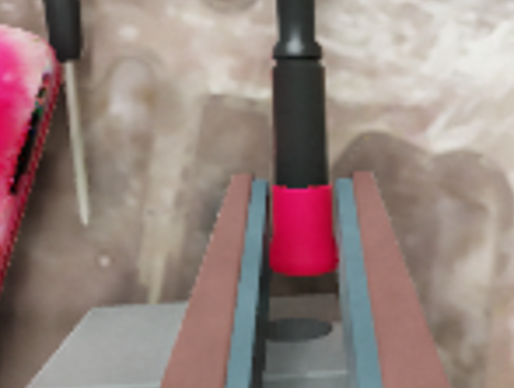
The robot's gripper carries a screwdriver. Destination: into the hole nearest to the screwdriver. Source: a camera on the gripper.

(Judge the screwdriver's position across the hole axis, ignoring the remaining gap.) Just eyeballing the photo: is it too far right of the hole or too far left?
It's too far right.
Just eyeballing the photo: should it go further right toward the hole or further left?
It should go further left.
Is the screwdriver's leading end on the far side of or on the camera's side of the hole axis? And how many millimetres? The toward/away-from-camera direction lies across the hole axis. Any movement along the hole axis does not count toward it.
Unclear from this view: probably between 2.0 mm to the camera's side and 8.0 mm to the far side. I'd look again from closer, or from another side.
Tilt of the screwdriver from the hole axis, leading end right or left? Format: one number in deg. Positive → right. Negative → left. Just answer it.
0
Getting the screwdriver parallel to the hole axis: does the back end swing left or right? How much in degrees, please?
0 degrees
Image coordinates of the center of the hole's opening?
(292,329)
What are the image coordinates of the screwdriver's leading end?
(304,265)
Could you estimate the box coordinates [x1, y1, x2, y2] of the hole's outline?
[253, 317, 332, 342]
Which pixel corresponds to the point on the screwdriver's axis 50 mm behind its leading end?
(296,13)
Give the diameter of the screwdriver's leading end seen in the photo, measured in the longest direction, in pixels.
74 px
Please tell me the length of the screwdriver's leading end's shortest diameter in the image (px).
21 px
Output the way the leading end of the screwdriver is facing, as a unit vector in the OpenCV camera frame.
[0.03, 1.00, -0.07]
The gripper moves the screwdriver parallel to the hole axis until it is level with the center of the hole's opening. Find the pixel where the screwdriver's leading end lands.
(306,328)
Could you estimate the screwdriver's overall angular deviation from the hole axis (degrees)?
4 degrees
